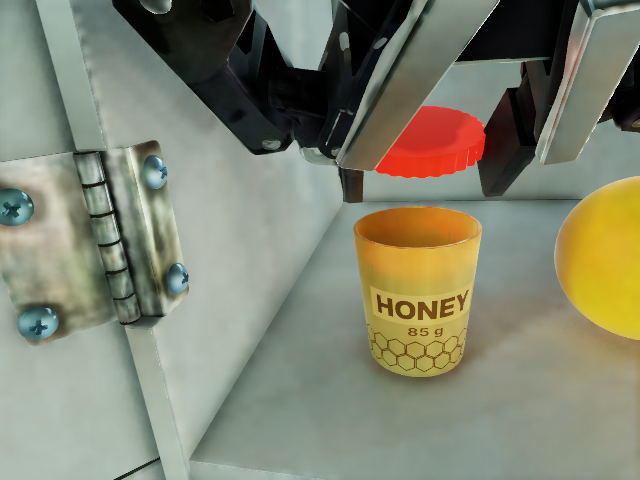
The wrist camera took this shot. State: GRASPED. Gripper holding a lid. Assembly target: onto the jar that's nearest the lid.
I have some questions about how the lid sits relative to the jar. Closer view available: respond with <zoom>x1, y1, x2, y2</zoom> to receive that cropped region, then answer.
<zoom>340, 70, 550, 280</zoom>
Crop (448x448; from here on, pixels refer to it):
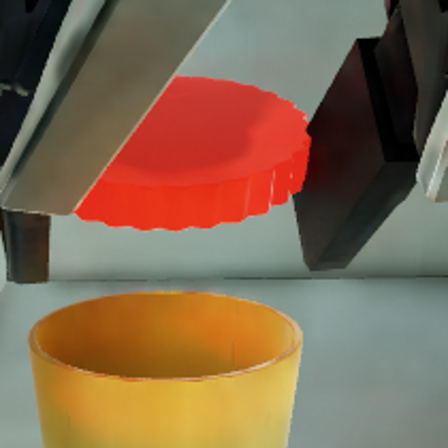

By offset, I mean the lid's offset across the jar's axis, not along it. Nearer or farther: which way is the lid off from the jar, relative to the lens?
Farther

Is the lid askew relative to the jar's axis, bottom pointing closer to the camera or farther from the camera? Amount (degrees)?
15° farther

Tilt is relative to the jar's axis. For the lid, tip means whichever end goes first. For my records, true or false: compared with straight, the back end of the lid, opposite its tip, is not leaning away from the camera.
True

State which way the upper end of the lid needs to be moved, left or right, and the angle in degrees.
Left, 2 degrees
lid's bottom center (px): (162, 165)
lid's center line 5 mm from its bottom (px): (163, 139)
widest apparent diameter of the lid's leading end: 284 px
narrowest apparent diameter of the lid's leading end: 121 px
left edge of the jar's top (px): (27, 331)
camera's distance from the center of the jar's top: 16.3 cm
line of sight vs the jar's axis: 70°
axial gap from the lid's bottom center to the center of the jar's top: 24 mm
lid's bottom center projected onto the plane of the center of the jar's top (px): (161, 290)
